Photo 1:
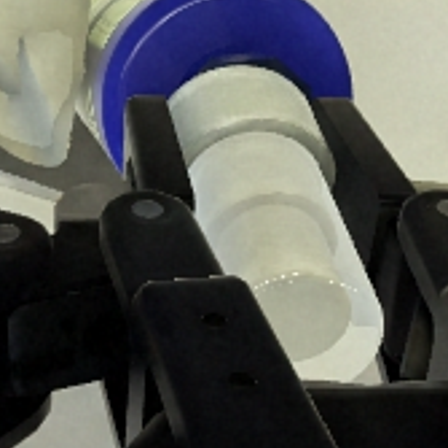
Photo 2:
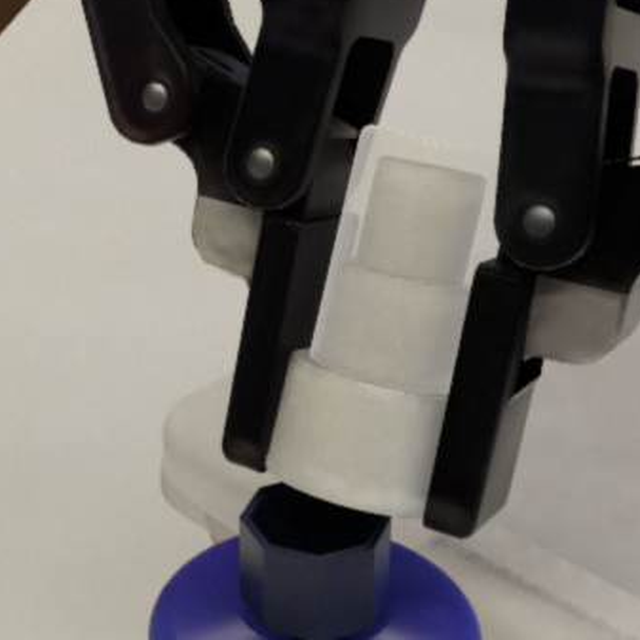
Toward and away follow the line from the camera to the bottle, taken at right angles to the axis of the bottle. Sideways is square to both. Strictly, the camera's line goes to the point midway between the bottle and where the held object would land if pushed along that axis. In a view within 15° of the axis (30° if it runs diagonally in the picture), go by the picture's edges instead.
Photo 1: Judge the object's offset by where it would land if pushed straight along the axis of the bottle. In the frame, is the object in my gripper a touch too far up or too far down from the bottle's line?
down
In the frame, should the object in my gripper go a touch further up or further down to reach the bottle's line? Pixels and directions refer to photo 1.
up
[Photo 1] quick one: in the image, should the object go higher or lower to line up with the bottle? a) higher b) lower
a
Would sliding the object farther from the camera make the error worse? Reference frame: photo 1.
No
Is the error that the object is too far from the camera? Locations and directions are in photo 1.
No
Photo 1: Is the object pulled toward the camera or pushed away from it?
pulled
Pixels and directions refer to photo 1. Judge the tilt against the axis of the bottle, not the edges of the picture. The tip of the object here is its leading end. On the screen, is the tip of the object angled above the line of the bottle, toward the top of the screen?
Yes
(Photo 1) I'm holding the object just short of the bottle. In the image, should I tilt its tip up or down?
Down
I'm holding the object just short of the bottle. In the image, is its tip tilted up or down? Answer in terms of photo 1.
Up
